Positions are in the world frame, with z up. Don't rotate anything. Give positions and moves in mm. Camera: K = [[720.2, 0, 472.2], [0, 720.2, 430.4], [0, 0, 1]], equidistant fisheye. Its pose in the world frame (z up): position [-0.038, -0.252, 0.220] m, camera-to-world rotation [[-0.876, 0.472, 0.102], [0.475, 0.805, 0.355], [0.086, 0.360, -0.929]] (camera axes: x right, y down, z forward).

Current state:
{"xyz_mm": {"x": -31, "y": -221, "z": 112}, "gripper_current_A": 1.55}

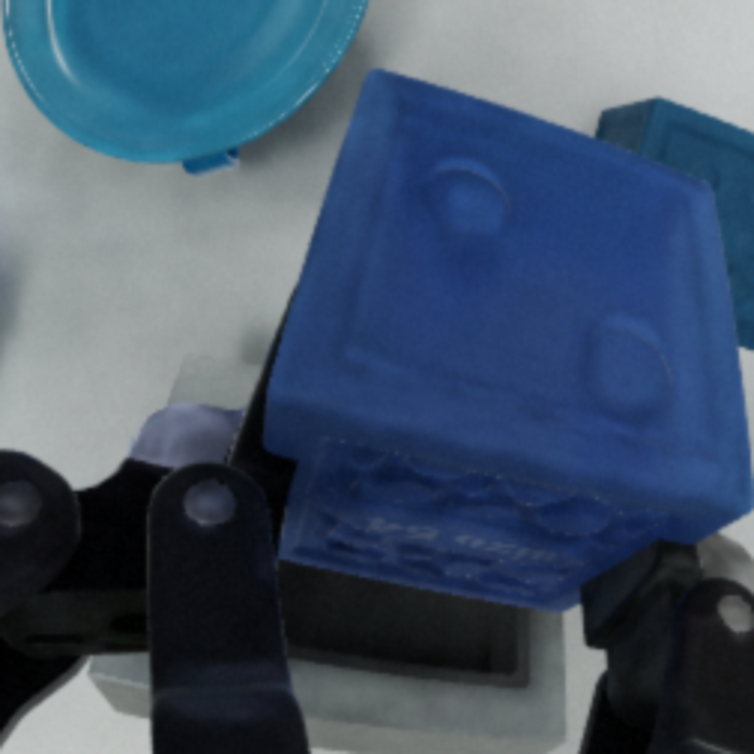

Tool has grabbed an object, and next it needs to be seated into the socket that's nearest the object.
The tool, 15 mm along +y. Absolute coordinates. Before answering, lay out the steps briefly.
Now at {"x": -31, "y": -221, "z": 112}
Move by {"x": 0, "y": 15, "z": 0}
x: -31 + 0 = -31
y: -221 + 15 = -206
z: 112 + 0 = 112
So: {"x": -31, "y": -206, "z": 112}
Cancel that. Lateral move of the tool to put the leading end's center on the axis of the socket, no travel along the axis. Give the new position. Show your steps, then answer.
Now at {"x": -31, "y": -221, "z": 112}
Move by {"x": -1, "y": 1, "z": 0}
x: -31 - 1 = -32
y: -221 + 1 = -220
z: 112 + 0 = 112
So: {"x": -32, "y": -220, "z": 112}
